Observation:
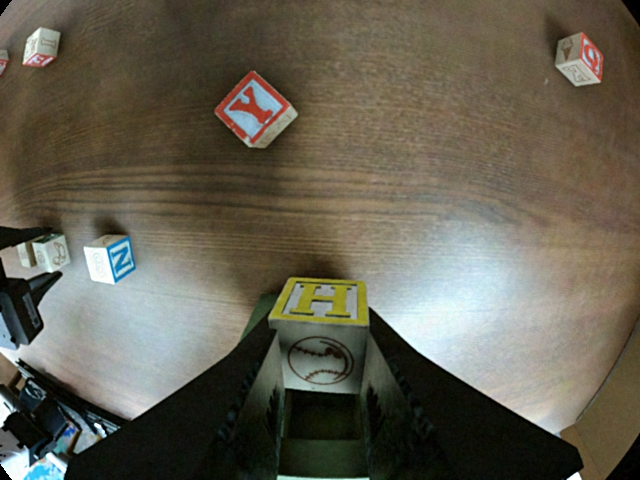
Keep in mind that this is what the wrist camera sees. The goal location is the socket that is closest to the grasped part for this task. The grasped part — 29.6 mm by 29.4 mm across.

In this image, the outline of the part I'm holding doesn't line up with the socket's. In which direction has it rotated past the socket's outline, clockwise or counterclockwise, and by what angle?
Clockwise, 5°.
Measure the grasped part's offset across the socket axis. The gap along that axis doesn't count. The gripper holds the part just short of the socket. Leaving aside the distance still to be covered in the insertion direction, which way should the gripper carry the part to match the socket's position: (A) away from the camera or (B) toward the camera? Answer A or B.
B
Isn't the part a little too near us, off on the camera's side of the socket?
No
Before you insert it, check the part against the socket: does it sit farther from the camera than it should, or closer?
Farther
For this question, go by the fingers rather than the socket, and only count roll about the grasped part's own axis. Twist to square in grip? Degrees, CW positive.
-8°
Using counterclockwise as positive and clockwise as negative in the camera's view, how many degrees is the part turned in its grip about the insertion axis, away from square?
-8°
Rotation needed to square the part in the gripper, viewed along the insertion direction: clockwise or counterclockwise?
Counterclockwise
